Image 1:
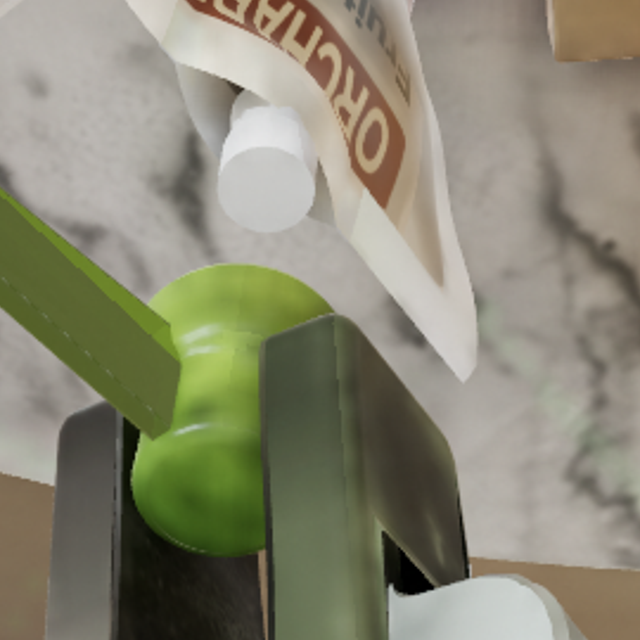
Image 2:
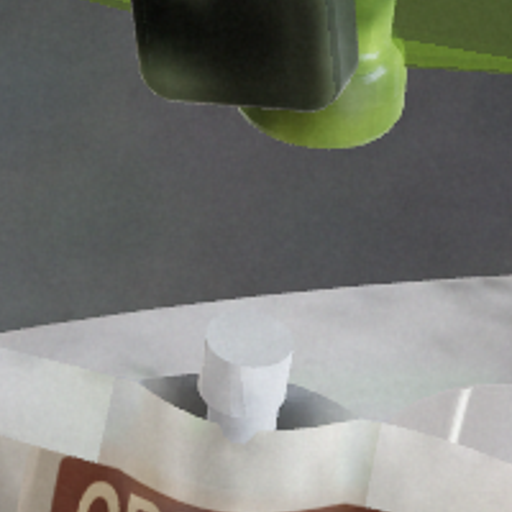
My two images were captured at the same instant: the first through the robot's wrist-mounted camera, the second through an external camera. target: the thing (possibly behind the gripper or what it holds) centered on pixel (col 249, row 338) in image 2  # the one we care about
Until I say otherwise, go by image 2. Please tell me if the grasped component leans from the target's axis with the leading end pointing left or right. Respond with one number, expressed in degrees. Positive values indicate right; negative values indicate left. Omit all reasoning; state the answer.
+1

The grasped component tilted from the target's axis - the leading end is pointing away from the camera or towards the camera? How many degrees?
3 deg towards

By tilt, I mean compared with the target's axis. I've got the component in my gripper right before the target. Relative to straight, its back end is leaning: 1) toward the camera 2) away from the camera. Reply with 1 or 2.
2

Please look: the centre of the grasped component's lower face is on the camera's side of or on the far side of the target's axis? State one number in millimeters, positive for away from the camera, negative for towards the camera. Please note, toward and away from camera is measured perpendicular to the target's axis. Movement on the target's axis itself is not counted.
-2.5
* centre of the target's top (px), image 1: (265, 190)
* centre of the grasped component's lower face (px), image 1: (244, 338)
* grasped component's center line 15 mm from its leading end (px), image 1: (227, 452)
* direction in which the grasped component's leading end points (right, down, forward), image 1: [0.02, -0.54, 0.84]
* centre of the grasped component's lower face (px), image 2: (314, 114)
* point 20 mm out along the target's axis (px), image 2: (272, 197)
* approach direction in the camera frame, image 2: [-0.09, 0.78, 0.62]
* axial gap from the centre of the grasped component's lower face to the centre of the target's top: 33.8 mm
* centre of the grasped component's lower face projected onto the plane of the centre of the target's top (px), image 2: (274, 357)
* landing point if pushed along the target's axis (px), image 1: (263, 155)
